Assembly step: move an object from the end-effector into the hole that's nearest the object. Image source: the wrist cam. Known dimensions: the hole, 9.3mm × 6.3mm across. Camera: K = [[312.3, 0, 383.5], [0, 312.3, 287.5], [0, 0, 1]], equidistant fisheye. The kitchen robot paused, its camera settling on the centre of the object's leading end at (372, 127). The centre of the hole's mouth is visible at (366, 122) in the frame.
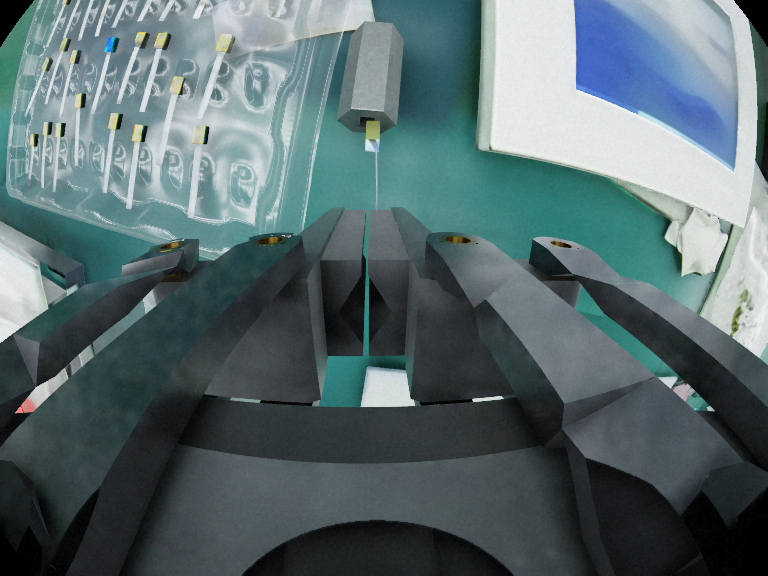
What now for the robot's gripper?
Swing the object's rear end 3° left and 20° to the far side, pivoting on its leading end. Move the object 2.8 mm left and 1.4 mm to the near side. Then guide it straight in.

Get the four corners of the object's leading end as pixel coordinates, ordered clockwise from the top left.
(366, 119), (380, 120), (378, 134), (366, 133)

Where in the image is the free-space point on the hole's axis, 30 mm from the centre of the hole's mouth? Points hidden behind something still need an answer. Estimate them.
(359, 188)

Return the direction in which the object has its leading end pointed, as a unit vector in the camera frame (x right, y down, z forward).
[0.00, -0.96, 0.30]

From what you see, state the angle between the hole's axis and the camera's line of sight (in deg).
62°

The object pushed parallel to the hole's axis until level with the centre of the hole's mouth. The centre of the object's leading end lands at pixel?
(373, 124)

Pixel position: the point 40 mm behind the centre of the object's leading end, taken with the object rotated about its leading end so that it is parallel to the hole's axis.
(364, 217)
